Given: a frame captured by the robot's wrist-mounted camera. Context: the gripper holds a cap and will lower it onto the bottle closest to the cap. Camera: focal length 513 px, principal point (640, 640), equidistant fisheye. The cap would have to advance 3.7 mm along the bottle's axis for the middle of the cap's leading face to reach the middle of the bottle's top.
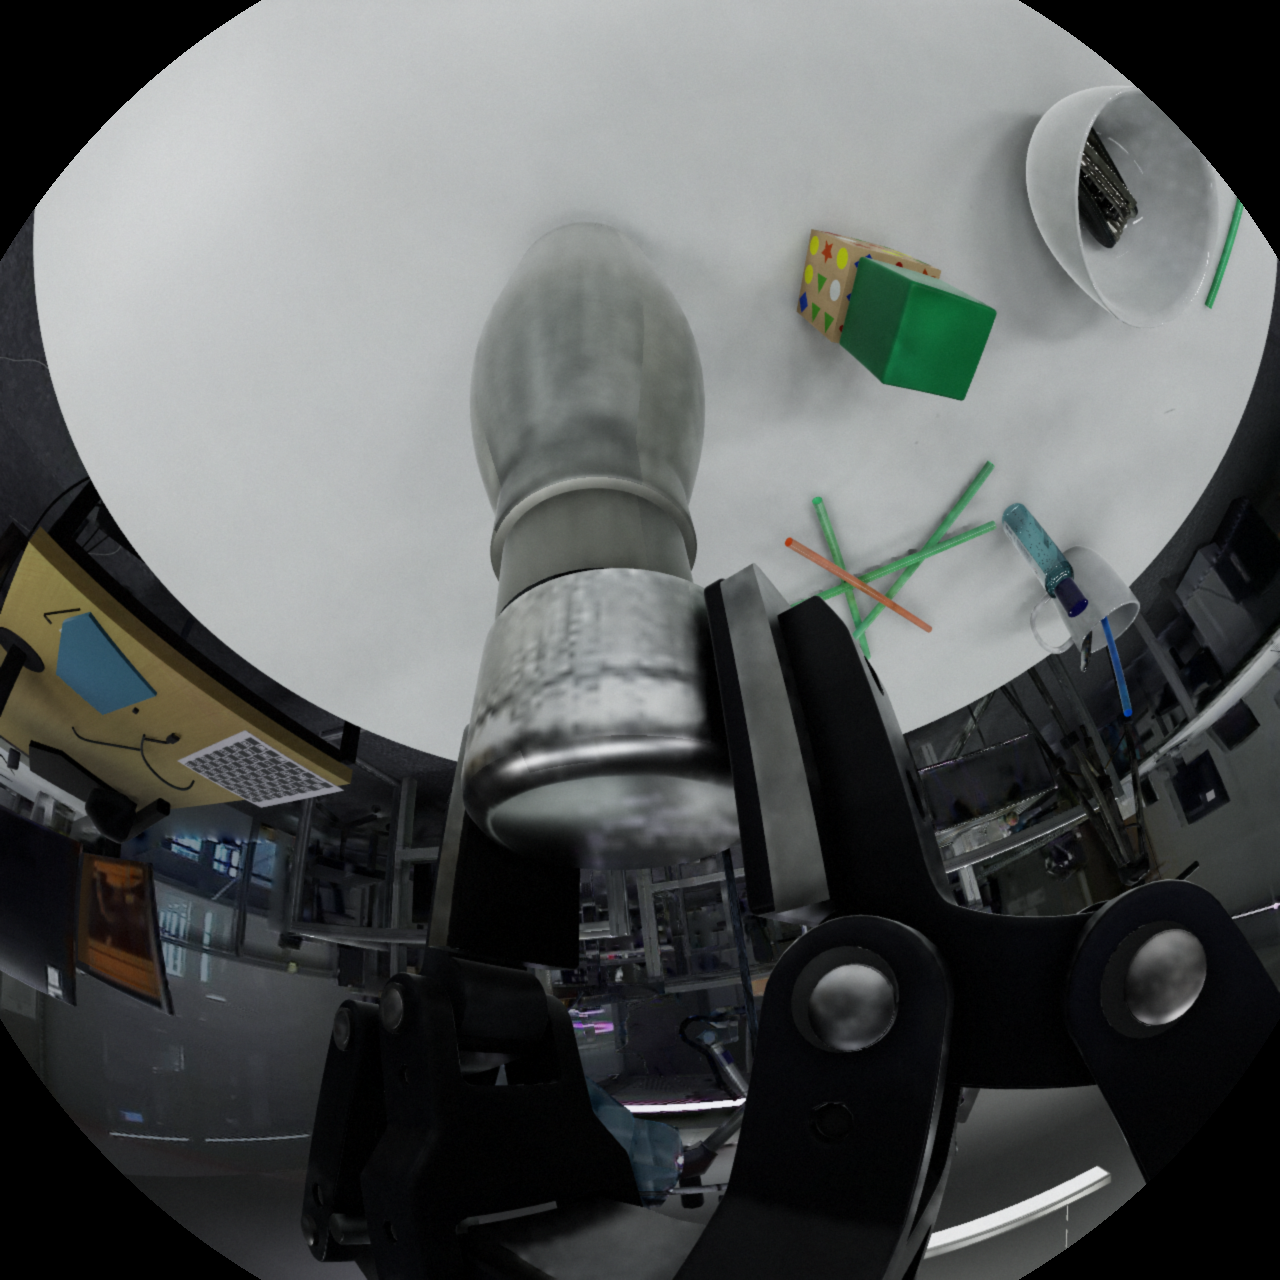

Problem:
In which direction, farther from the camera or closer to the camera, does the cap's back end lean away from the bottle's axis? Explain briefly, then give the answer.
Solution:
If it were straight, the cap would be seen about 55° from end-on
It's seen about 50° from end-on
Its back end leans 55 - 50 = 5° closer to the camera, so its leading end points farther from the camera
Answer: Closer
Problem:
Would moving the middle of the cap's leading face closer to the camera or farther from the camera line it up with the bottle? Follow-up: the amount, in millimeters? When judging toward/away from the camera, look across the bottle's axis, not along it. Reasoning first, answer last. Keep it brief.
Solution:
Leading end at (617, 664), bottle at (598, 644)
Gap along the axis ≈ 3.7 mm
Pushed straight on, it lands at (615, 644)
Its miss has a component of 1.2 px farther from the camera
Scale that way ≈ 4.01 px/mm
Offset = 1.2 / 4.01 = 0.3 mm
Answer: 0.3 mm closer
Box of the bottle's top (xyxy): [493, 567, 704, 699]
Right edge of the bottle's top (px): (704, 636)
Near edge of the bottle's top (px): (591, 567)
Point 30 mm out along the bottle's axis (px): (612, 838)
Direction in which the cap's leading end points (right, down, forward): [-0.04, -0.74, 0.67]
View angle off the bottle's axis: 52 degrees
